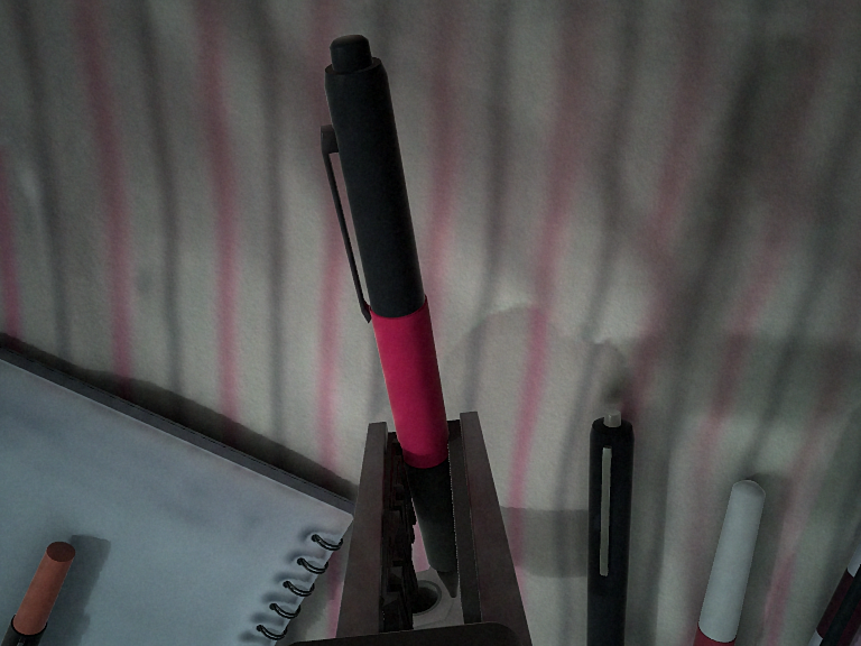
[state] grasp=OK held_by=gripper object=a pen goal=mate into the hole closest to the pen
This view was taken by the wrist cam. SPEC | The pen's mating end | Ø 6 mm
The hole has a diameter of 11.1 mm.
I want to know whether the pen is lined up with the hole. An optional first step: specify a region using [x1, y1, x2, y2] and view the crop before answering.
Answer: [360, 430, 570, 640]
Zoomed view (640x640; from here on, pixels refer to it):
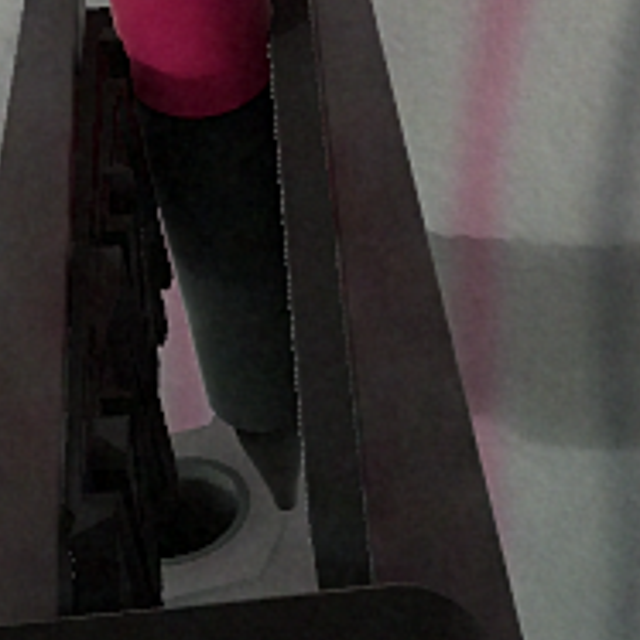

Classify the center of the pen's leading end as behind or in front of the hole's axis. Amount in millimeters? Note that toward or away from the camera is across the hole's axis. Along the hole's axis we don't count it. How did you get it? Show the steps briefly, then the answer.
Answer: Leading end at (286, 500), hole at (175, 510)
Gap along the axis ≈ 0.7 mm
Pushed straight in, it lands at (287, 506)
Its miss has a component of 23.1 px toward the viewer
Scale that way ≈ 8.16 px/mm
Offset = 23.1 / 8.16 = 2.8 mm
=> in front, 2.8 mm

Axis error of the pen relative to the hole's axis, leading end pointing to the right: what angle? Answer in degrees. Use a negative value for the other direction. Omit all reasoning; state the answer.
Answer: 0

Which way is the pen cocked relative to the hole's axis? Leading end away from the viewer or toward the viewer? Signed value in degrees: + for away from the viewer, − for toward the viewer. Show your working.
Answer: If it were straight, the pen would be seen about 50° from end-on
It's seen about 34° from end-on
Its rear end leans 50 - 34 = 16° toward the viewer, so its leading end points away from the viewer
=> 16

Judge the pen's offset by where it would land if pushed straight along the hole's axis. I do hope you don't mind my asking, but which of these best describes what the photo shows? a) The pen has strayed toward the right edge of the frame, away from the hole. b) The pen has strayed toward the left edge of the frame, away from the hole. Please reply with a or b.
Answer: a

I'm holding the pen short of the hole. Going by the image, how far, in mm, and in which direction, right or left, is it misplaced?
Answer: 9.3 mm, right
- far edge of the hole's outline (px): (167, 466)
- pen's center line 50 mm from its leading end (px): (207, 88)
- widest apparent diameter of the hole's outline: 132 px
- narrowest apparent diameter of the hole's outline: 89 px
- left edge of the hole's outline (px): (110, 525)
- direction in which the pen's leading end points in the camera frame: [0.13, 0.80, 0.58]
